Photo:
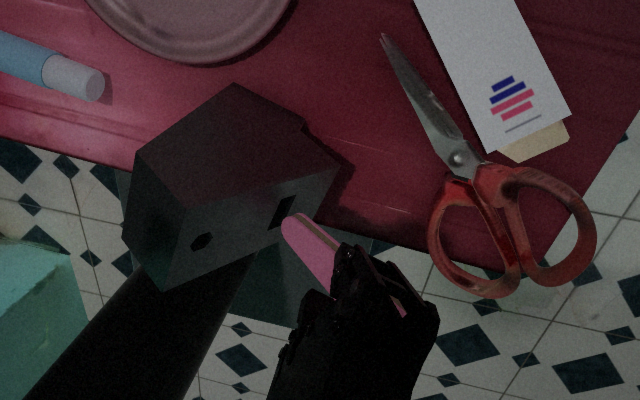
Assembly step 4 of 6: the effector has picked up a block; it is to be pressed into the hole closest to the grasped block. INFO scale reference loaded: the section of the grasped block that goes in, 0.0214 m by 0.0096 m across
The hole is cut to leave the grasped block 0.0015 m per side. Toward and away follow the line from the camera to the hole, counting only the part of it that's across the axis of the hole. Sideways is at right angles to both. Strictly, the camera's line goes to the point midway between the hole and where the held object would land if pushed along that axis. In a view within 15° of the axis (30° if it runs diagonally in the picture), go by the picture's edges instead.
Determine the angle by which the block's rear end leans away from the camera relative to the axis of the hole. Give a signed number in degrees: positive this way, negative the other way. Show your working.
Leading end at [287, 219]
30 mm back along its center line: [323, 256]
If it were straight, that would be at [324, 256]
The difference has a component of 1.0 px towards the camera
At about 0.52 px/mm, that's 1.0 / 0.52 = 1.9 mm
Its rear end leans asin(1.9 / 30) = 4° that way, so its leading end points away from the camera
=> -4
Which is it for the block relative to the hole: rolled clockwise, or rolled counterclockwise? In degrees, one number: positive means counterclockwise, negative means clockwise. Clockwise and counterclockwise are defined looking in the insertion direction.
5
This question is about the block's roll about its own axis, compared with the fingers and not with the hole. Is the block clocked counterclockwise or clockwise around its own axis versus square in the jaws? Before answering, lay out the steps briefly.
Across its leading end, its midline runs from [281, 222] to [294, 217]
Square in the fingers, that would run from [282, 220] to [293, 219]
So it's rolled about 17° counterclockwise
=> counterclockwise
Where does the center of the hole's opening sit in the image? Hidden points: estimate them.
[281, 212]
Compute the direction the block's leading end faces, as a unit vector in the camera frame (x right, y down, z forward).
[-0.65, -0.62, 0.43]
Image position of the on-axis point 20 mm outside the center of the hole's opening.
[305, 236]
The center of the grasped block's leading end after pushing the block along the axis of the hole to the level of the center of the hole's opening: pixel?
[280, 212]
